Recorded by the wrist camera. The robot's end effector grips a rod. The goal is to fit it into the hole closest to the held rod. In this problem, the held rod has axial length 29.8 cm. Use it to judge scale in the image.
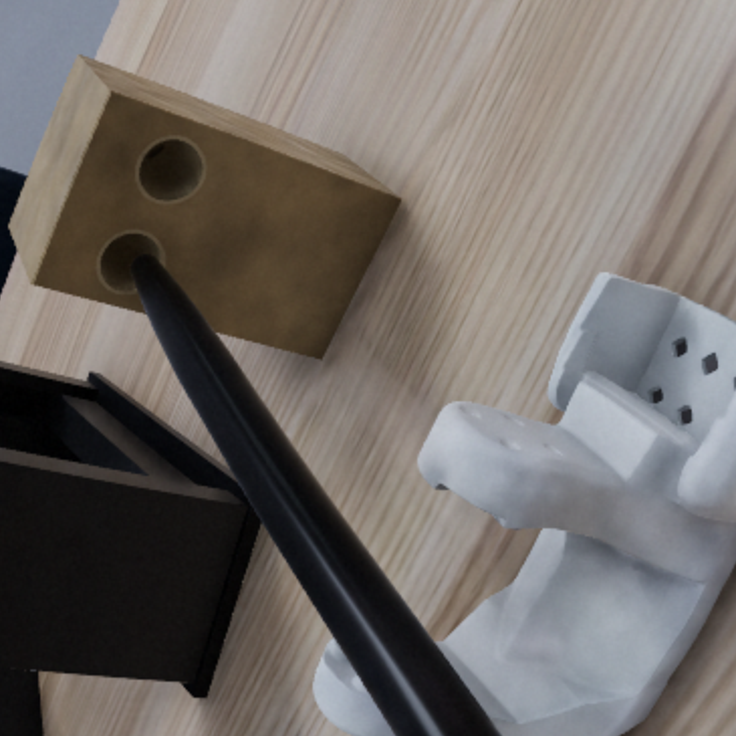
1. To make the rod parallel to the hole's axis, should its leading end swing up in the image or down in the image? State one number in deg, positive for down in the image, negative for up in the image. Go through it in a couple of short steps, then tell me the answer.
Leading end at (143,265)
50 mm back along its center line: (205,365)
If it were straight, that would be at (209,366)
The difference has a component of 2.4 px up in the image
At about 4.28 px/mm, that's 2.4 / 4.28 = 0.6 mm
Its rear end leans asin(0.6 / 50) = 1° that way, so its leading end points down in the image
So: -1
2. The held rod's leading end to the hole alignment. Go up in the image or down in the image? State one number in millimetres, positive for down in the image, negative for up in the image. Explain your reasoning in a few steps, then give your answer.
Leading end at (143,265), hole at (131,263)
Gap along the axis ≈ 8.8 mm
Pushed straight in, it lands at (134,250)
Its miss has a component of 11.6 px up in the image
Scale that way ≈ 3.67 px/mm
Offset = 11.6 / 3.67 = 3.2 mm
So: 3.2
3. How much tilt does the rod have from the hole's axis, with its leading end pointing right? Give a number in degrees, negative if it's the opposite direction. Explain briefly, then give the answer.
Leading end at (143,265)
50 mm back along its center line: (205,365)
If it were straight, that would be at (209,366)
The difference has a component of 4.2 px left
At about 4.9 px/mm, that's 4.2 / 4.9 = 0.9 mm
Its rear end leans asin(0.9 / 50) = 1° that way, so its leading end points right
So: 1
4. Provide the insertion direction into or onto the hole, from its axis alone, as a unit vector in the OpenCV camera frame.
[-0.45, -0.48, 0.75]
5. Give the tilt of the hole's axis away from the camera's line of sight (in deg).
28 deg
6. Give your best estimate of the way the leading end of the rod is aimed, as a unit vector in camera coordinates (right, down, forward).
[-0.43, -0.48, 0.76]
